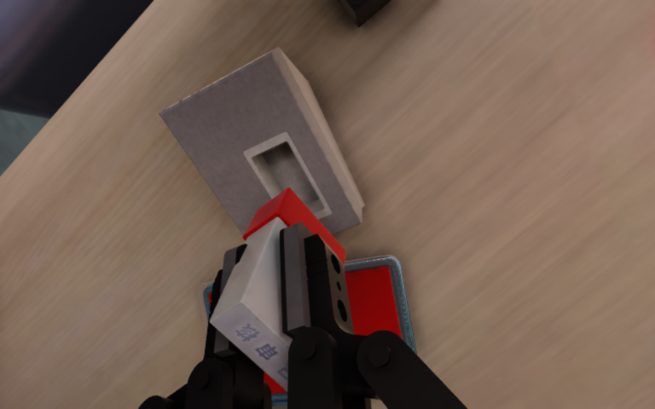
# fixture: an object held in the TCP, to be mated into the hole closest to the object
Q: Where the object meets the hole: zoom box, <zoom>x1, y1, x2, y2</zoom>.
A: <zoom>100, 20, 480, 400</zoom>
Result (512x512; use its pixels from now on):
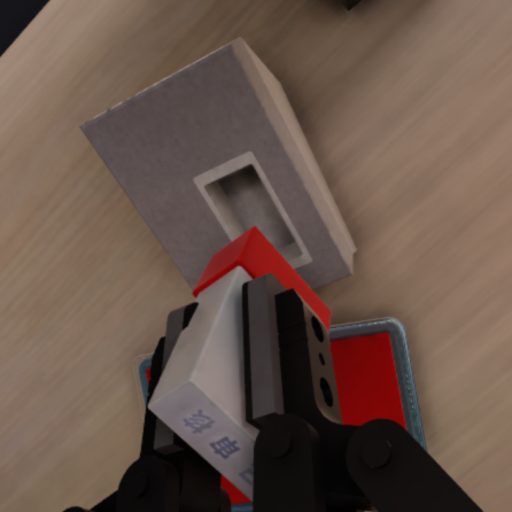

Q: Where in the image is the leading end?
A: (272, 284)

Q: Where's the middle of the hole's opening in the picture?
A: (254, 221)

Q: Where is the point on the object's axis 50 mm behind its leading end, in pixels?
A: (239, 395)

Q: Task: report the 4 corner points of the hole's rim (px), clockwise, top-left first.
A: (203, 186), (251, 163), (303, 254), (257, 273)

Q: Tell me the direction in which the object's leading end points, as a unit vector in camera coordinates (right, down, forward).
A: [0.10, -0.45, 0.89]

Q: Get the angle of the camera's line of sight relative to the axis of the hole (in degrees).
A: 28°

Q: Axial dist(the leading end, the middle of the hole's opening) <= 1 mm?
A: No

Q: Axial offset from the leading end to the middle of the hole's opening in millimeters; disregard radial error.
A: 34.1 mm

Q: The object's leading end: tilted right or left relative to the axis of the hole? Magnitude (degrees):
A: Right, 2°

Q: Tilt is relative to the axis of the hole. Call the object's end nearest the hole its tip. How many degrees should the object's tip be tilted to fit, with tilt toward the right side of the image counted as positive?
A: -2°

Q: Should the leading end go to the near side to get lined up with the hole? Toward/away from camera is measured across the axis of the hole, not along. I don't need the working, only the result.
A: Yes

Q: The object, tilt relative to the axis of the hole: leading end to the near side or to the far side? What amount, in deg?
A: Far side, 2°

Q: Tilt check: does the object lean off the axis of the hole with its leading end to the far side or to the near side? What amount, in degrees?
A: Far side, 2°

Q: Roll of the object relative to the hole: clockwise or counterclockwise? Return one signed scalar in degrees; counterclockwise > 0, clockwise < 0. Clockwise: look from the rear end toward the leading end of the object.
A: 12

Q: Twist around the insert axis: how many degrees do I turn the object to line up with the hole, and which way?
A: 12°, clockwise

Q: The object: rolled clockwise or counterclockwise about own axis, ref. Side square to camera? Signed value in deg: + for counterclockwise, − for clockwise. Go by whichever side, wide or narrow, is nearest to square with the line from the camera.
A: -35

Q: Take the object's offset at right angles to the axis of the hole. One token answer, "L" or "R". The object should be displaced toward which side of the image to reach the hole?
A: L

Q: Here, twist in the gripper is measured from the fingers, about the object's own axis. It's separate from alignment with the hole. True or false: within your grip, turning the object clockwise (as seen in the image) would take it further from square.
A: False

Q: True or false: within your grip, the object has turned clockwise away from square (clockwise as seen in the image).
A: False
